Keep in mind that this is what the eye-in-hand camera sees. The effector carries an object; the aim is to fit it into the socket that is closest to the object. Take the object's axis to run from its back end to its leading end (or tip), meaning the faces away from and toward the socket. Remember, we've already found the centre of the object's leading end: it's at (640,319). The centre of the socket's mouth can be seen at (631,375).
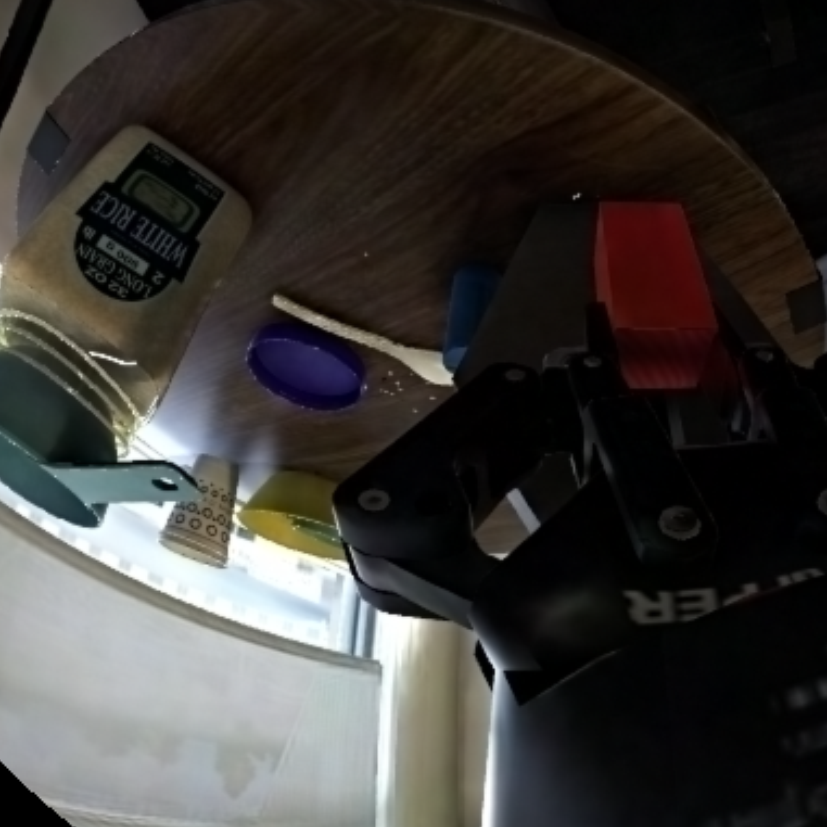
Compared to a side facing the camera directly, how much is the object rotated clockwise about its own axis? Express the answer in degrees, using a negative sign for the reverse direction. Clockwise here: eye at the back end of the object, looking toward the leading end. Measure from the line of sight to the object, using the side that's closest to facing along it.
-15
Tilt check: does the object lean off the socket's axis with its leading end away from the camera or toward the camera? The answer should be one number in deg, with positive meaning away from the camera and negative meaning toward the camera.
-2
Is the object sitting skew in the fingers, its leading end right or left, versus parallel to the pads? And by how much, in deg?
Left, 2°
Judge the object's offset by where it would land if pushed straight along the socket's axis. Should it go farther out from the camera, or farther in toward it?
Farther in toward the camera, 5.5 mm.
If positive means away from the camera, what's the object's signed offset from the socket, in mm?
+5.5 mm
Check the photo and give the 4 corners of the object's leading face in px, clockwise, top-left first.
(593,261), (668,262), (696,388), (603,390)
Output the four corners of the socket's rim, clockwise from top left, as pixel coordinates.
(584,315), (659,312), (685,444), (594,449)
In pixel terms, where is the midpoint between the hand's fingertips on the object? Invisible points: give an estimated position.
(648,332)
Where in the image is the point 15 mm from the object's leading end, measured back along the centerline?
(646,288)
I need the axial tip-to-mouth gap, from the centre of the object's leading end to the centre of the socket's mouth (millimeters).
26.6 mm
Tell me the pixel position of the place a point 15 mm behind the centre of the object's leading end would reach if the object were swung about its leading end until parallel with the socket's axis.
(645,289)
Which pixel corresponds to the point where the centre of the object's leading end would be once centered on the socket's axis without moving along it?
(639,331)
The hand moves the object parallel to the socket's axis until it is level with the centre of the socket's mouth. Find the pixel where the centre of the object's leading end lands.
(632,363)
